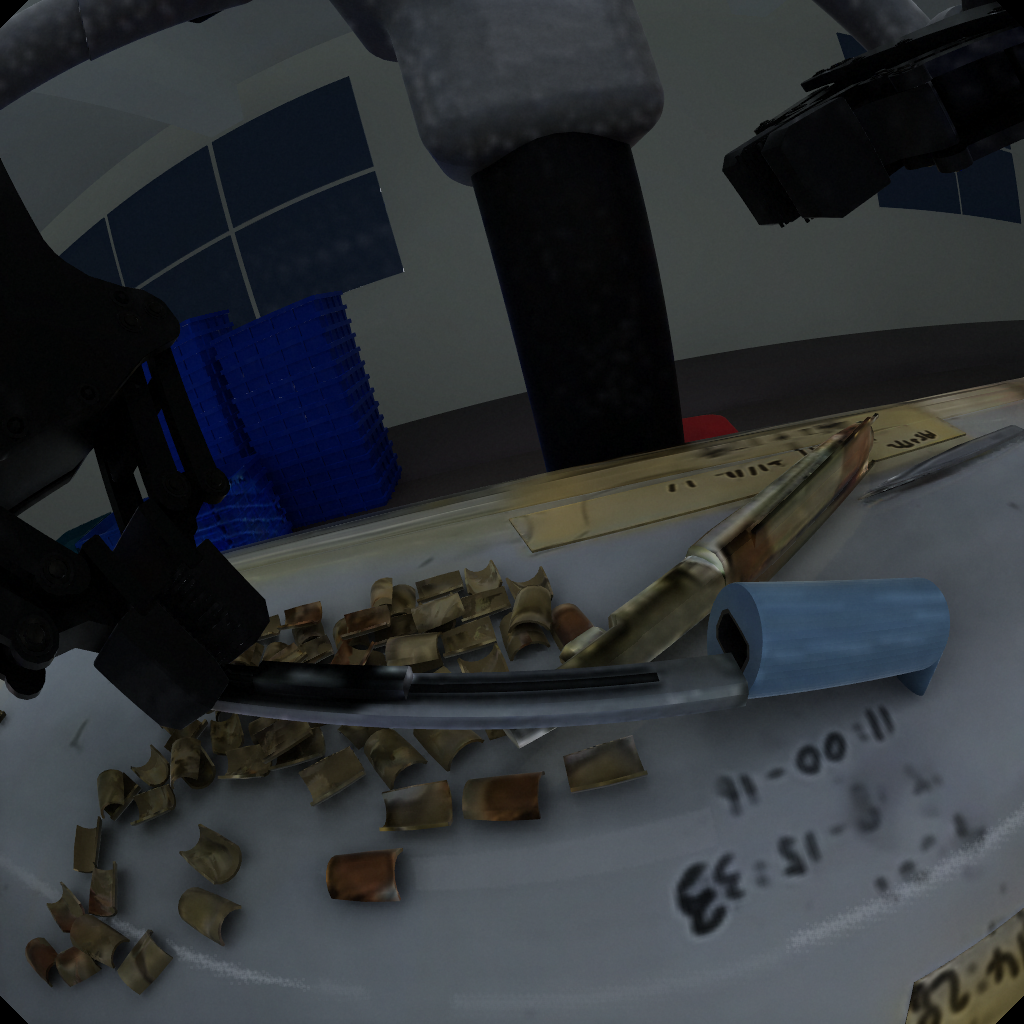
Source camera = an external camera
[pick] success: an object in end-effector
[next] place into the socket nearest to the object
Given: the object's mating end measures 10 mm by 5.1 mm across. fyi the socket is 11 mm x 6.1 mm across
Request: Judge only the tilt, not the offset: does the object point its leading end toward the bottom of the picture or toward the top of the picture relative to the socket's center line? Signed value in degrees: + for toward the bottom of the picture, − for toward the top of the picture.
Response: -4
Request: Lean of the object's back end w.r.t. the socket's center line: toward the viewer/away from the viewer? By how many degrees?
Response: away, 8°
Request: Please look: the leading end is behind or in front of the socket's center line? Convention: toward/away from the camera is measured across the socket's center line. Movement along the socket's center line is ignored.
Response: in front
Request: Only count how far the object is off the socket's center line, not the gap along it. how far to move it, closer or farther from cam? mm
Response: farther, 6.1 mm
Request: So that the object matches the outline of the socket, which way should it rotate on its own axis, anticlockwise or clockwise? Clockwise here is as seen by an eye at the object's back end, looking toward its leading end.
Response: clockwise
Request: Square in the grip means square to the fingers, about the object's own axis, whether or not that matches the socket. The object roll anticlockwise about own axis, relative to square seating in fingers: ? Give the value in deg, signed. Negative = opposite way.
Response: 6
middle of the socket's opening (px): (731, 641)
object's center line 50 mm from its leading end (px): (414, 700)
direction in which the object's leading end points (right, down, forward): [1.00, -0.06, -0.06]
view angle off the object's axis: 69°
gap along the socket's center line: 2.7 mm
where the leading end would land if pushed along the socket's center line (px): (751, 677)
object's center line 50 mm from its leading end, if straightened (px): (404, 681)
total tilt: 9°
